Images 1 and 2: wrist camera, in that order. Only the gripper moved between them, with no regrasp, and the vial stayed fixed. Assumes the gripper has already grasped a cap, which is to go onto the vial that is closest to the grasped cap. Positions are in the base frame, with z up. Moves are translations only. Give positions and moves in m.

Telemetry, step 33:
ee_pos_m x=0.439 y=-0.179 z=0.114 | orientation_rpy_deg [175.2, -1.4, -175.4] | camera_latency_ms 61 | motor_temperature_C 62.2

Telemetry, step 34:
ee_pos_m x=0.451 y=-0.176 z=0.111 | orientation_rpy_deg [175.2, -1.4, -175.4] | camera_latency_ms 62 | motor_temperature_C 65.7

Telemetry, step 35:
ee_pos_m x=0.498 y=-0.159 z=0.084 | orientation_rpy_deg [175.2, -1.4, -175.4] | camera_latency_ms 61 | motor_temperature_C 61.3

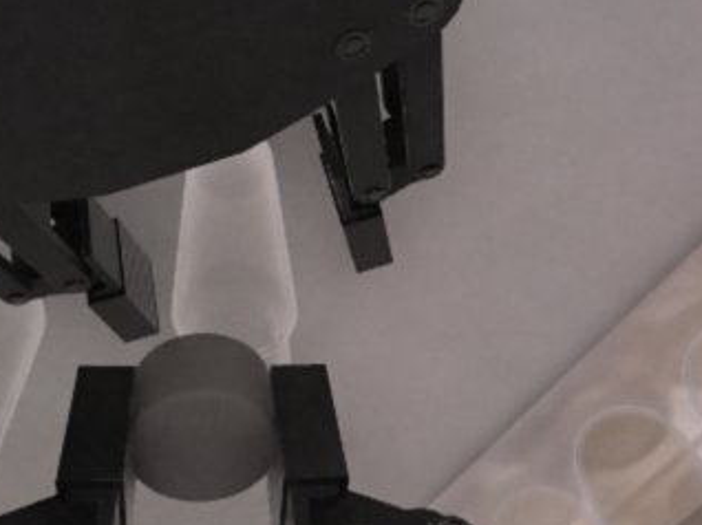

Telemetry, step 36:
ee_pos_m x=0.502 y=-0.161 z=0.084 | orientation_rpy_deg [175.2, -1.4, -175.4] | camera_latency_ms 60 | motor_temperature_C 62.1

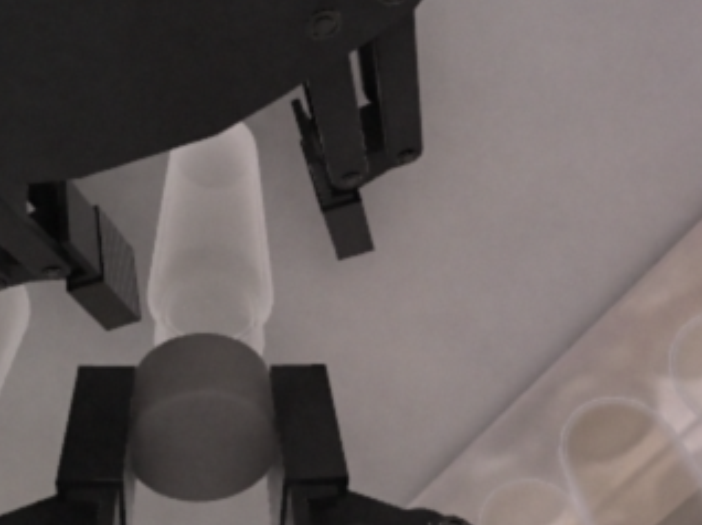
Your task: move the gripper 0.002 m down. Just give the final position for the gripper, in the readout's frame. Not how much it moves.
x=0.502 y=-0.161 z=0.082

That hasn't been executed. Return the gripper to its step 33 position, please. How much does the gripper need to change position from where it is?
x=-0.063 y=-0.018 z=0.030
